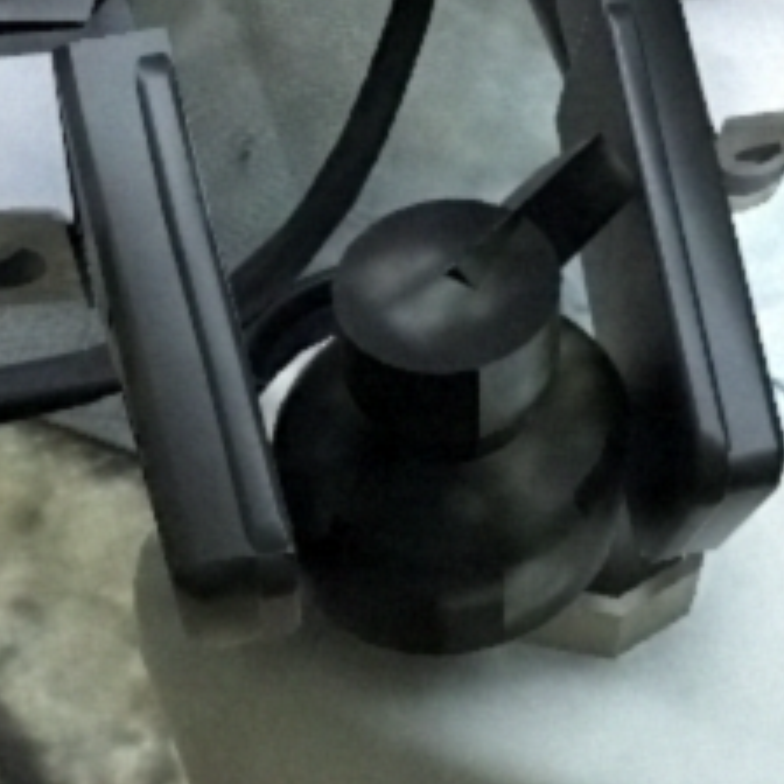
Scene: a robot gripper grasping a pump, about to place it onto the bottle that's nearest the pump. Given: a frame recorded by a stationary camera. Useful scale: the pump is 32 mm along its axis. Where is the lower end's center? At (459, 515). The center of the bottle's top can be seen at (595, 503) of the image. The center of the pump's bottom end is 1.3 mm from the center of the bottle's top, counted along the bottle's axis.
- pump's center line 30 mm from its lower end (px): (450, 287)
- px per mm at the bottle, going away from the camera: 11.0
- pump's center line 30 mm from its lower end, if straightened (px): (458, 286)
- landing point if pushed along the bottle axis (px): (459, 523)
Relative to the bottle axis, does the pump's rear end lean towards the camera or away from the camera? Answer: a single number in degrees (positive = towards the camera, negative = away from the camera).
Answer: 0
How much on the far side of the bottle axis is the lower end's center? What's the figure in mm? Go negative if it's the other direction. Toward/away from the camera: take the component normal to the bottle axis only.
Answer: -3
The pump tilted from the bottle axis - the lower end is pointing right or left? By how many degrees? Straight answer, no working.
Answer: right, 1°
